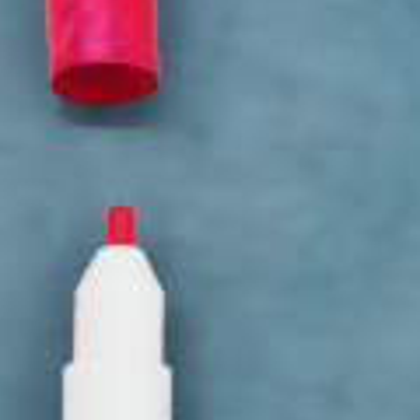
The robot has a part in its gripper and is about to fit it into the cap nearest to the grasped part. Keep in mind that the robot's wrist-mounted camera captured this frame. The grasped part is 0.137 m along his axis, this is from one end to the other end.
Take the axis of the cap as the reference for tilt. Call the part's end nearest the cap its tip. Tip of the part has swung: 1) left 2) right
2
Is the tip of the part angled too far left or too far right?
Too far right
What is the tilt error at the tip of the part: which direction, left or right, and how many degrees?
Right, 3°
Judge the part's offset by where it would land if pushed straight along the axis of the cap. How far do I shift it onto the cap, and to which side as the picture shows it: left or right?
1.6 mm to the left
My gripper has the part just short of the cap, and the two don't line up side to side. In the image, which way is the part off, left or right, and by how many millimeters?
Right, 1.6 mm
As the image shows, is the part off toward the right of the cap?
Yes
